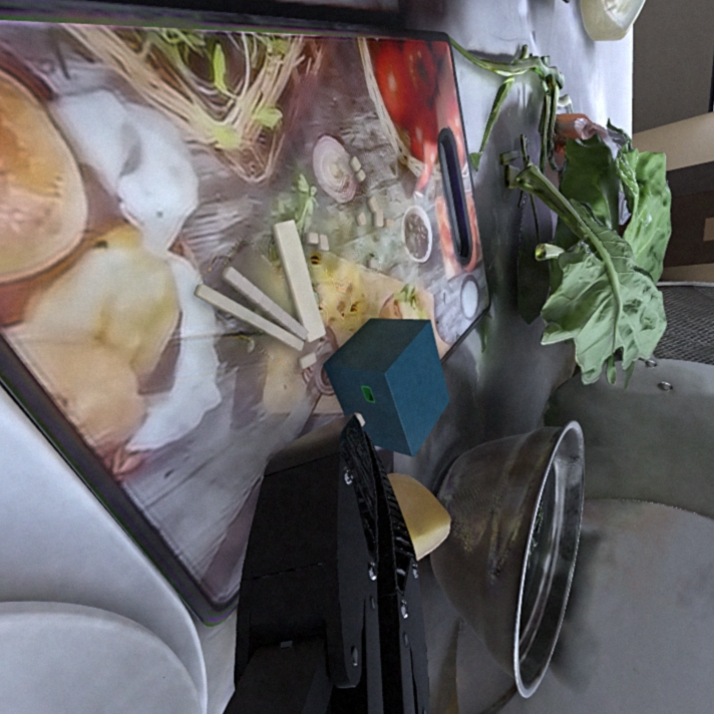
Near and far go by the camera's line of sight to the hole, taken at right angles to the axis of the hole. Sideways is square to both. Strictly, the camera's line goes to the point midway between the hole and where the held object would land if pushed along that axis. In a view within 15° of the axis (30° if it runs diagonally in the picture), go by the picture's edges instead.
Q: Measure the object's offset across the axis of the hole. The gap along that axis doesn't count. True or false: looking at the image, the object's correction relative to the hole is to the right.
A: False
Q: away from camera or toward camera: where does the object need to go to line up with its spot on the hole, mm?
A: toward camera, 2.0 mm
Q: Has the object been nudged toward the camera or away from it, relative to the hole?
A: Away from it
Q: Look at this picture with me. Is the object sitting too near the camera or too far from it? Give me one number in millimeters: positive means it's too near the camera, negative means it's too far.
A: -2.0 mm
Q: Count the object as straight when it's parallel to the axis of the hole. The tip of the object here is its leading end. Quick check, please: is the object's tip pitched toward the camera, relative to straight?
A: Yes
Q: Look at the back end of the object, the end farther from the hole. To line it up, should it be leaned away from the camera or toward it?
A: Toward it
